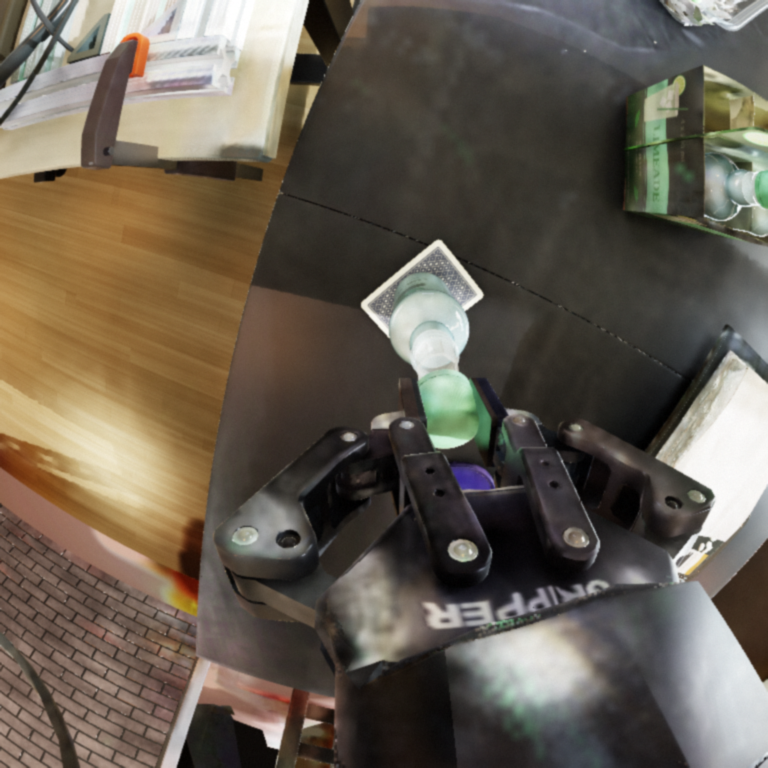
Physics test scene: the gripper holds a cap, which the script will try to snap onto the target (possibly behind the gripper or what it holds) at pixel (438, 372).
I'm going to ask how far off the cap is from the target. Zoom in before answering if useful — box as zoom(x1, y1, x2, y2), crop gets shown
zoom(360, 300, 490, 430)
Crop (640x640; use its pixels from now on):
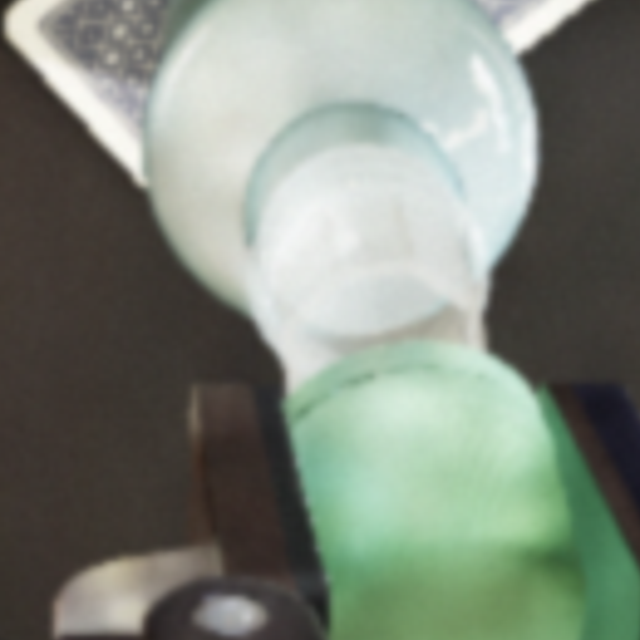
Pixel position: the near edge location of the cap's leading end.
[381, 343]
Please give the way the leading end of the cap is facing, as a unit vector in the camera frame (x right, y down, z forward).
[-0.03, -0.68, 0.73]
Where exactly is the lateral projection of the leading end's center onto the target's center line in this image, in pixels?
[399, 426]
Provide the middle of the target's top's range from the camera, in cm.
18.5 cm
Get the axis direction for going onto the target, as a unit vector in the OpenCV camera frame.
[0.04, -0.42, 0.91]
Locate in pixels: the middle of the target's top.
[385, 357]
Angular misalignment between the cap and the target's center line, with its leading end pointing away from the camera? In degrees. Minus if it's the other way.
-19
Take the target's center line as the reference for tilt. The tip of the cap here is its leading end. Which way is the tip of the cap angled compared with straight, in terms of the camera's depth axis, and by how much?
Toward the camera, 19°
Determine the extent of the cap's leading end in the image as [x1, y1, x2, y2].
[263, 339, 541, 542]
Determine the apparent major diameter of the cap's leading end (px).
281
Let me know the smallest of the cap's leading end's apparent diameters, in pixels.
199
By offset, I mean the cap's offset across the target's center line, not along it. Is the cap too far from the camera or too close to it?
Too far from the camera, by 1.9 mm.
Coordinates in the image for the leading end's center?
[403, 445]
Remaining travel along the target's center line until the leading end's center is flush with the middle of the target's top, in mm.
15.4 mm
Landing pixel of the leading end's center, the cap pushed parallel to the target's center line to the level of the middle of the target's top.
[388, 376]
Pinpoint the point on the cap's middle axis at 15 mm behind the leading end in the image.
[427, 572]
